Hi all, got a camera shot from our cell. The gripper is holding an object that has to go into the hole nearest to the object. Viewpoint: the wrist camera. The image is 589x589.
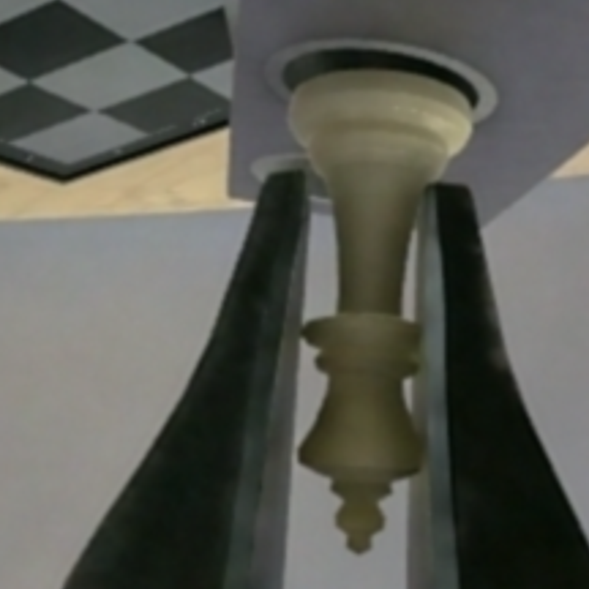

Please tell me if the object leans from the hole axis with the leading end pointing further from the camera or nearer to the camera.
Further
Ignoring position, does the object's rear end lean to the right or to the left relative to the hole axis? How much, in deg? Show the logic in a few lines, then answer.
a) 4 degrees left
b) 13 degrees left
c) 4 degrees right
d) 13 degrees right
Leading end at [380, 106]
50 mm back along its center line: [362, 465]
If it were straight, that would be at [336, 462]
The difference has a component of 26.1 px to the right
At about 7.87 px/mm, that's 26.1 / 7.87 = 3.3 mm
Its rear end leans asin(3.3 / 50) = 4° that way, so its leading end points to the left
Answer: c
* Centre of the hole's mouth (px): [379, 90]
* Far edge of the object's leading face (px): [376, 138]
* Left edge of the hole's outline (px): [281, 76]
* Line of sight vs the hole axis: 68 degrees
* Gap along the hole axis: 2.6 mm
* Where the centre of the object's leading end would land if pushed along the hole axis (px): [383, 90]
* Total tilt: 4 degrees
